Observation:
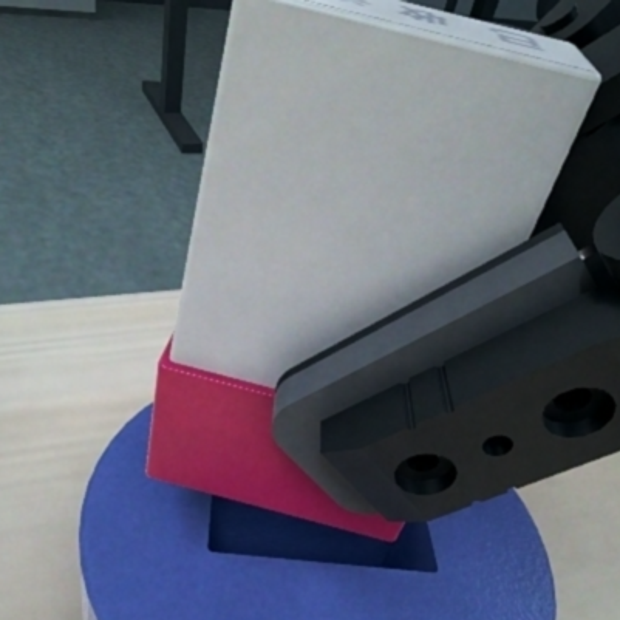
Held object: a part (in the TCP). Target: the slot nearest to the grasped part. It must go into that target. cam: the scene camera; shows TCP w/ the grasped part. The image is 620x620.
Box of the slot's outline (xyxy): [207, 465, 439, 573]
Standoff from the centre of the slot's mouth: 0.0147 m
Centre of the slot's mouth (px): (321, 516)
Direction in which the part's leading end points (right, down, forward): [-0.18, 0.75, 0.64]

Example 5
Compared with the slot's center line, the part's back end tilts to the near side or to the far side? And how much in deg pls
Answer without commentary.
Far side, 1°
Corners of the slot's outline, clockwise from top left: (213, 465), (419, 487), (439, 573), (207, 551)

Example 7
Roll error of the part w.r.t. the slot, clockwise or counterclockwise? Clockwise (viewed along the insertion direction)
Clockwise

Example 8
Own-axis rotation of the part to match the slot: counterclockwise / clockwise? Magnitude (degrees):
Counterclockwise, 10°
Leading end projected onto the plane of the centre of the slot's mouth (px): (264, 523)

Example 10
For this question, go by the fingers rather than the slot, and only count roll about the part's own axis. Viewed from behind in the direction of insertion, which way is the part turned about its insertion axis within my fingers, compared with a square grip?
Clockwise

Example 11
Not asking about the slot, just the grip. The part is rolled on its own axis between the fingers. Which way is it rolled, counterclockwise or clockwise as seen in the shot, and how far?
Clockwise, 6°

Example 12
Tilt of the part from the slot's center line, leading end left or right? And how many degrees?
Left, 2°

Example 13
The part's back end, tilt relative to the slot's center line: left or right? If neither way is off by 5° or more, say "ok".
ok

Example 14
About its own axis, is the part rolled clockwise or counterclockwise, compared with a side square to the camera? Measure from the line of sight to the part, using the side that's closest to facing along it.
Counterclockwise
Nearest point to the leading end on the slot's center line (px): (340, 461)
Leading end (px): (278, 467)

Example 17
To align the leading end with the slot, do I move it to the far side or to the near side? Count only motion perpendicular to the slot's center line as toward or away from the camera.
Far side
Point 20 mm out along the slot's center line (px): (347, 439)
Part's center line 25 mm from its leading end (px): (316, 344)
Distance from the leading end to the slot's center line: 0.0105 m
